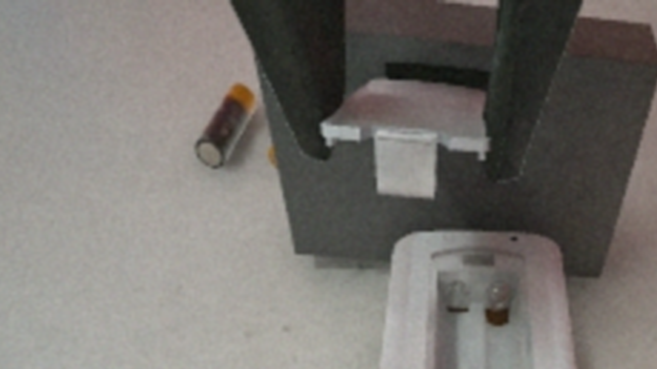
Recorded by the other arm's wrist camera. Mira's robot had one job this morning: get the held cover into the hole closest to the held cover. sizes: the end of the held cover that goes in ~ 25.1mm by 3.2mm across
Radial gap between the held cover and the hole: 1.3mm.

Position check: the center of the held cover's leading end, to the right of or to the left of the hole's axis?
Left

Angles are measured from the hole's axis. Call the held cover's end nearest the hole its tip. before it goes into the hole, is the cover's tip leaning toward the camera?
no

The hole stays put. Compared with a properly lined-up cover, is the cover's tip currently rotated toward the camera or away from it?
The tip is rotated 16° away from the camera.

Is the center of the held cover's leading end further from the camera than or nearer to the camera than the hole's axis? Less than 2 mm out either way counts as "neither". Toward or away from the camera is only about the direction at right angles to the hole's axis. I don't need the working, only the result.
neither

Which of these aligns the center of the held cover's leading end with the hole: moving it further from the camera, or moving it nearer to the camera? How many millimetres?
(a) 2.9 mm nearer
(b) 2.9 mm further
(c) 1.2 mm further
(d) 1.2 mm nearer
c

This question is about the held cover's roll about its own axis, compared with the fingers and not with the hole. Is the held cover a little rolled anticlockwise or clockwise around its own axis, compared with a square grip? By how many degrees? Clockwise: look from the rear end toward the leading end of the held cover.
Anticlockwise, 1 degree

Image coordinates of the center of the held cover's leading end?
(429, 89)

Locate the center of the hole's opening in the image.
(443, 80)

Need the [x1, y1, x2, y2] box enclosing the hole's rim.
[384, 62, 501, 99]

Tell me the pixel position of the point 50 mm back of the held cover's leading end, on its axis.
(411, 128)

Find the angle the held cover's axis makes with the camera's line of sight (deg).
7 degrees

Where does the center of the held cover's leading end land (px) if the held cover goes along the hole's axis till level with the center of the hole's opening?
(431, 71)

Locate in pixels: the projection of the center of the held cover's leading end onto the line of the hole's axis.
(442, 97)
